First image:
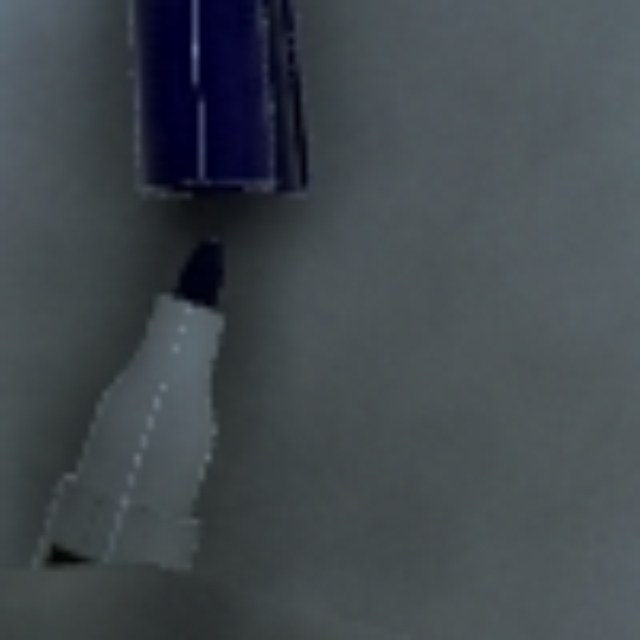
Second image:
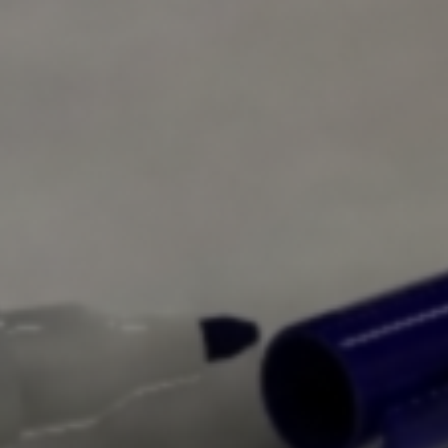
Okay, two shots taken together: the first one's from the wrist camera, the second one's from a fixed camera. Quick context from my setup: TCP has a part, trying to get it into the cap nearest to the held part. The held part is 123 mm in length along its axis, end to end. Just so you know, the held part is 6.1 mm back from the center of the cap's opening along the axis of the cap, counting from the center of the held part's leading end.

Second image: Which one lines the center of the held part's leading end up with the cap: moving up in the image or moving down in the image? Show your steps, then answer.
Leading end at [260, 331], cap at [310, 396]
Gap along the axis ≈ 6.1 mm
Pushed straight in, it lands at [302, 316]
Its miss has a component of 78.1 px up in the image
Scale that way ≈ 9.66 px/mm
Offset = 78.1 / 9.66 = 8.1 mm
=> down
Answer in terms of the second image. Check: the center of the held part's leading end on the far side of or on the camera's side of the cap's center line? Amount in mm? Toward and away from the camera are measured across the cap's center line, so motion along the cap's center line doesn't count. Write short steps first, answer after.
The second image: leading end at [260, 331], cap at [310, 396]
The first image: leading end at [214, 238], cap at [207, 188]
Let g be the gap along the axis, d the offset away from the second image's camera, and s the offset downward in the second image
s ≈ -8.1 mm
In the second image it looks 2.4 mm out along the axis: 0.75 g + 0.66 d + 0.01 s = 2.4
In the first image it looks 0.3 mm across the axis (right is positive): -0.94 d + 0.33 s = 0.3
Solving: g = 6.1 mm, d = -3.2 mm
=> 3.2 mm to the camera's side
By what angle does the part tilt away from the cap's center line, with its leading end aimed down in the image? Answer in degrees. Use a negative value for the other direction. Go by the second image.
+9
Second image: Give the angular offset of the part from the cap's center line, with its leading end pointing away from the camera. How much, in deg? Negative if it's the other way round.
-19
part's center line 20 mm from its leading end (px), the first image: [156, 420]
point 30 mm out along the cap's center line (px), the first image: [225, 462]
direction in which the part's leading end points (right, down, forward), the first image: [0.32, -0.93, 0.18]
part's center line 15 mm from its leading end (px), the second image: [123, 355]
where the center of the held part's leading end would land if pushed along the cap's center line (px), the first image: [210, 181]
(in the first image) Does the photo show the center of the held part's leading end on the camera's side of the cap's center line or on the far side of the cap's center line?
camera's side
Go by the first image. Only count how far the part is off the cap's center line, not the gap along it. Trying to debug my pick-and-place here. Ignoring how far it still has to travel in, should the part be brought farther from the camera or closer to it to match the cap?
Farther
